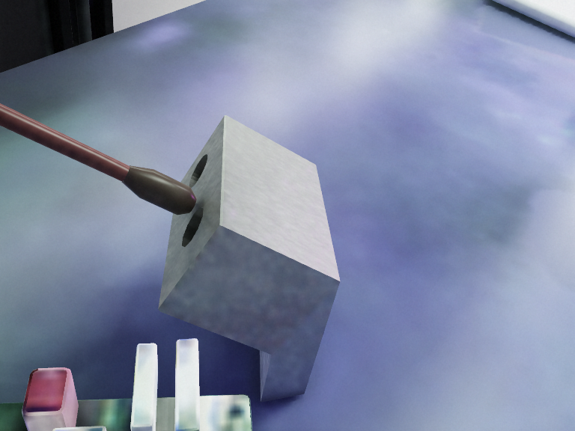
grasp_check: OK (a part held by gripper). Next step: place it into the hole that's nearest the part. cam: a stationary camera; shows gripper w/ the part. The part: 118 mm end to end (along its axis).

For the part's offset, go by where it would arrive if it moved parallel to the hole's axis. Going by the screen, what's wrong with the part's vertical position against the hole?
It's high

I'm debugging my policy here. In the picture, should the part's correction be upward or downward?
Downward

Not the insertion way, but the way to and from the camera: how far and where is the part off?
5.6 mm too far from the camera

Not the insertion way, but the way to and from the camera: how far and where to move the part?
5.6 mm closer to the camera

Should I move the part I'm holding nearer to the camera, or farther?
I should move it nearer.
